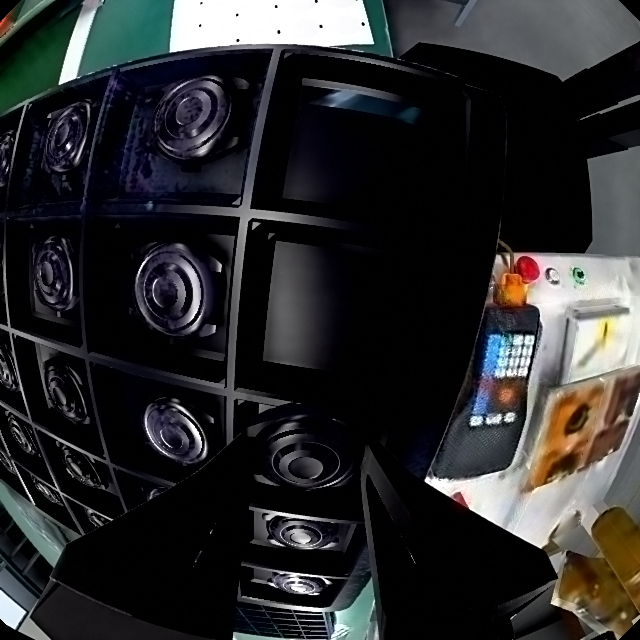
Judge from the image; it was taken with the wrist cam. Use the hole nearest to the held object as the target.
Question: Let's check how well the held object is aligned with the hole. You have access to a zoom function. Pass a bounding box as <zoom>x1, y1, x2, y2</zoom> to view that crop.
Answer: <zoom>120, 170, 490, 540</zoom>
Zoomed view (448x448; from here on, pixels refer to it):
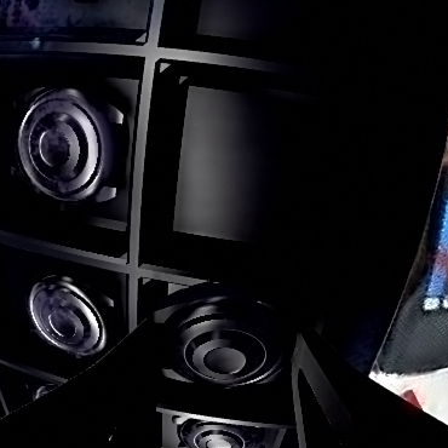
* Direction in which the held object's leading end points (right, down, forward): [-0.02, -0.39, 0.92]
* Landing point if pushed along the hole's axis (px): (227, 317)

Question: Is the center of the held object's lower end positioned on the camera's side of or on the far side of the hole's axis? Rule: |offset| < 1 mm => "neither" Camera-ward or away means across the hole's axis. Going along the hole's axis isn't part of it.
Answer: Camera's side
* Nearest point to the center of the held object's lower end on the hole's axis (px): (234, 378)
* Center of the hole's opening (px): (235, 366)

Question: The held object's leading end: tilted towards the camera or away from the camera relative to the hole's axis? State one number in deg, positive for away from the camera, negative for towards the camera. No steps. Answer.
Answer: -8

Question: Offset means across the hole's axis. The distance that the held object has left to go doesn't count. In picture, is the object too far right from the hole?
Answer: No

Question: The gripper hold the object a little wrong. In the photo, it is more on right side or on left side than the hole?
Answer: Left side

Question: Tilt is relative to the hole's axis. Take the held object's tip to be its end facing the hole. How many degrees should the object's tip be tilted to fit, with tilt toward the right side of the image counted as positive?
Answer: 4°

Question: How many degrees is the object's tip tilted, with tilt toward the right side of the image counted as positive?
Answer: -4°
